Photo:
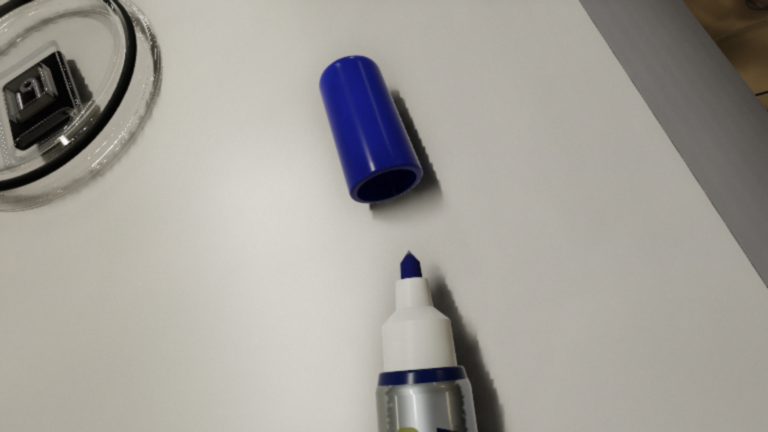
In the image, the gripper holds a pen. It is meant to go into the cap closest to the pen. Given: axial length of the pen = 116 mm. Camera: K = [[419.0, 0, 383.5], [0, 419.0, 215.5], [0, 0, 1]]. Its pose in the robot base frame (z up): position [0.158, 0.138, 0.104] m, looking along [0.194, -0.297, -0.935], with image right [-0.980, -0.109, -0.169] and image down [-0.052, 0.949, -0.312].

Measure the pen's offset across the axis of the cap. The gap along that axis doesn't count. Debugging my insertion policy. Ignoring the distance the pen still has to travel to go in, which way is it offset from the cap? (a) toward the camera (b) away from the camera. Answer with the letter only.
a
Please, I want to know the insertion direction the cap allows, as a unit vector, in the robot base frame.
[0.41, -0.91, 0.00]
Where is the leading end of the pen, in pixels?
(408, 249)
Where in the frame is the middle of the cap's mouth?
(387, 186)
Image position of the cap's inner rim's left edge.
(357, 196)
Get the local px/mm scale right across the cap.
4.1
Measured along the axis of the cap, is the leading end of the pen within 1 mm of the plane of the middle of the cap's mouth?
no
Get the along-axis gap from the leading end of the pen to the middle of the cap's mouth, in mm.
18.2 mm
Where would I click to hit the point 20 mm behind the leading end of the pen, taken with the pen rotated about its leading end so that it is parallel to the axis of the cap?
(439, 338)
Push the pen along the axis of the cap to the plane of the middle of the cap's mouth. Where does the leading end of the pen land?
(383, 180)
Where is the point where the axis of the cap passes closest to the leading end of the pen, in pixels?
(411, 253)
